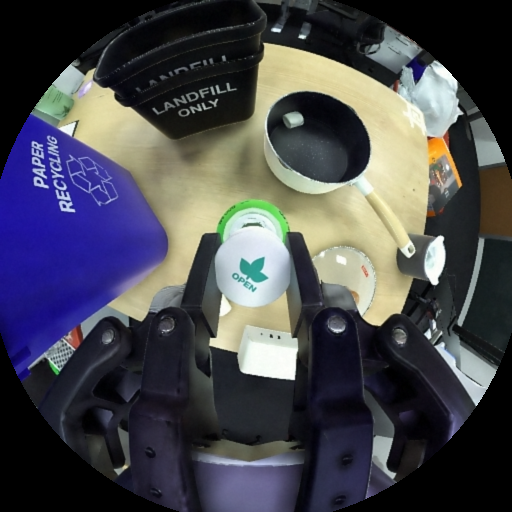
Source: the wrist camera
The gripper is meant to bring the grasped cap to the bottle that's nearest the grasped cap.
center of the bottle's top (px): [252, 239]
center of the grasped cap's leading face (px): [253, 258]
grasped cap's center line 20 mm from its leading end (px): [252, 270]
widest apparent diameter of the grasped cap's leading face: 63 px
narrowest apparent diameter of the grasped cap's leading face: 61 px
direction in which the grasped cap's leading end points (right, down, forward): [0.01, -0.21, 0.98]
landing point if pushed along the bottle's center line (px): [254, 253]
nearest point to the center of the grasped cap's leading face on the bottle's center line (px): [251, 241]
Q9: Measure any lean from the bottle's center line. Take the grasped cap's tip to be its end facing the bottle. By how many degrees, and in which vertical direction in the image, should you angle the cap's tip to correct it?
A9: 4° down
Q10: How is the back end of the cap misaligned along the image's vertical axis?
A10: Tilted down
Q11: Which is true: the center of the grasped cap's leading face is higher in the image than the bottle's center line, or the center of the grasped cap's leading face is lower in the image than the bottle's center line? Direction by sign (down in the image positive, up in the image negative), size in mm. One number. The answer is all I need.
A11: +8
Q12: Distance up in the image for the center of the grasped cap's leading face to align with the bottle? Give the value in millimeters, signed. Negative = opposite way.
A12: +8
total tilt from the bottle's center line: 4°
